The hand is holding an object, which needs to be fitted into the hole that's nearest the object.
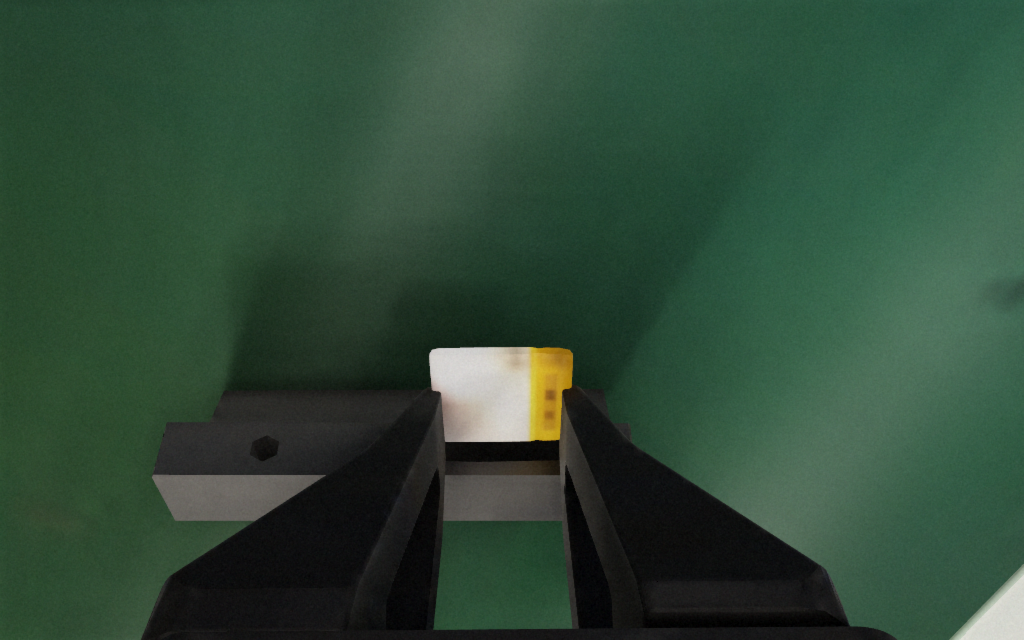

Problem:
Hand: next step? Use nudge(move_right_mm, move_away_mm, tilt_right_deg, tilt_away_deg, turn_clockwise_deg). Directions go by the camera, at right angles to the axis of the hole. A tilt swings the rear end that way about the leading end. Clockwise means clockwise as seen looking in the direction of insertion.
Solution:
nudge(-0.4, -0.3, 1, -8, 0)
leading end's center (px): (502, 438)
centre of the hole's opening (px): (499, 448)
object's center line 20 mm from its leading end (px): (501, 359)
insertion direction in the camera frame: [-0.02, 0.64, 0.76]
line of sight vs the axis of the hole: 32.2°
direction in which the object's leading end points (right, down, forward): [0.01, 0.75, 0.67]
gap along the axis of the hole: 3 mm
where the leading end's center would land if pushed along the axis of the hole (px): (502, 447)
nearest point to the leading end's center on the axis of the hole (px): (500, 439)
